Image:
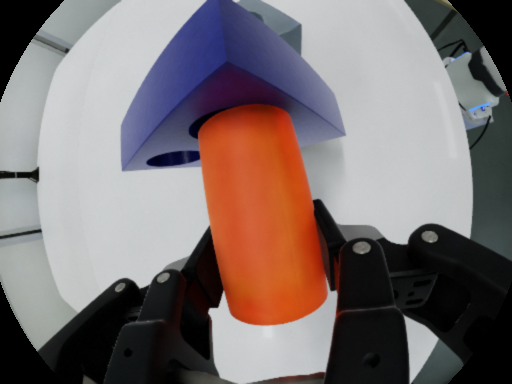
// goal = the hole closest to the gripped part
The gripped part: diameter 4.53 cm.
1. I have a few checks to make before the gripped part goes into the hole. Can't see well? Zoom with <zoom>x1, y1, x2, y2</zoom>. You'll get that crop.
<zoom>20, 30, 330, 340</zoom>
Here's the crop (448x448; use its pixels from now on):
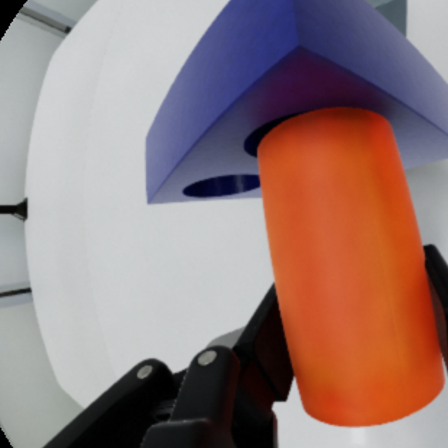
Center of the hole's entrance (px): (311, 139)
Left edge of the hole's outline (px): (246, 152)
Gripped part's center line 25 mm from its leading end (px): (339, 218)
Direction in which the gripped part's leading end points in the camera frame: [-0.19, -0.97, 0.14]
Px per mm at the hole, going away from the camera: 1.0
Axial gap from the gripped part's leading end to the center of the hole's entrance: 4.0 mm
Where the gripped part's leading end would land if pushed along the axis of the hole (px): (323, 135)
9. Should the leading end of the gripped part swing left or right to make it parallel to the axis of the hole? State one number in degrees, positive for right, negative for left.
+1
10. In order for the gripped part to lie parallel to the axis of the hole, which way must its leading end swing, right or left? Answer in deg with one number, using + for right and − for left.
+1
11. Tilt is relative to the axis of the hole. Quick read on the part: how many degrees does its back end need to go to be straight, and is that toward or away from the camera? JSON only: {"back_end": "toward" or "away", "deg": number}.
{"back_end": "away", "deg": 9}
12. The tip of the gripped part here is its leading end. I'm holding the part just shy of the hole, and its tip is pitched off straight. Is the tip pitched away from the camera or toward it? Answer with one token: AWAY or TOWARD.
AWAY
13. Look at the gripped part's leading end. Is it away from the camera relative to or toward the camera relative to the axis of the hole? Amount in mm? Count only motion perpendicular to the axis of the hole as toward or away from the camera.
2.4 mm toward
